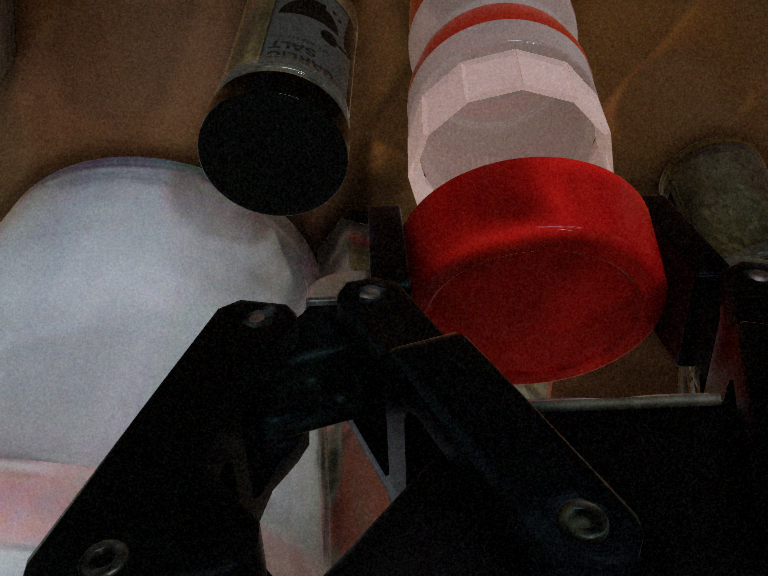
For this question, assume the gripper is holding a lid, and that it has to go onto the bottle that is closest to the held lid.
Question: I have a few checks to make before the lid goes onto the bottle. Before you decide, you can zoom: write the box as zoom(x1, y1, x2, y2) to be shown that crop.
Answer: zoom(298, 0, 768, 470)
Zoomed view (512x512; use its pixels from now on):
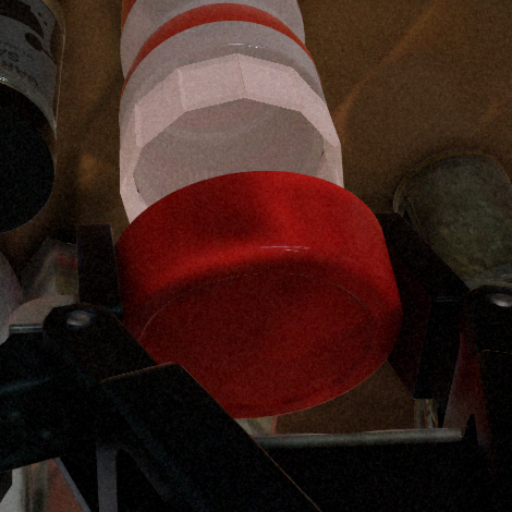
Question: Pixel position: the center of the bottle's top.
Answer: (231, 192)
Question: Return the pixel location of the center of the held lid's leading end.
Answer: (243, 271)
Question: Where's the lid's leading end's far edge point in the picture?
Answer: (257, 347)
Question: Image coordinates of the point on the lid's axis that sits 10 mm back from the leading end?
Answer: (248, 309)
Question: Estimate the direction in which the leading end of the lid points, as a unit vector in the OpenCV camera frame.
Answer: [0.01, -0.79, 0.62]
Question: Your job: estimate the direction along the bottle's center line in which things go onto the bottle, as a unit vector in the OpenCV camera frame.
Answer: [0.02, -0.71, 0.70]
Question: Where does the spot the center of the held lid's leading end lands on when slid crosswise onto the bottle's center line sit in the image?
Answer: (242, 256)
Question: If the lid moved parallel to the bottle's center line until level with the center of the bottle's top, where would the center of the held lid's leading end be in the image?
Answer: (232, 206)
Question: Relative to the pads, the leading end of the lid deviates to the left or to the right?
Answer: right
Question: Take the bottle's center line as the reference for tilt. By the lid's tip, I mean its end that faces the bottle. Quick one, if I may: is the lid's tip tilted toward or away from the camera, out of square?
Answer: Toward
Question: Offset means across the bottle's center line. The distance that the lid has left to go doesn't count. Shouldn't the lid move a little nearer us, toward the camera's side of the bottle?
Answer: Yes
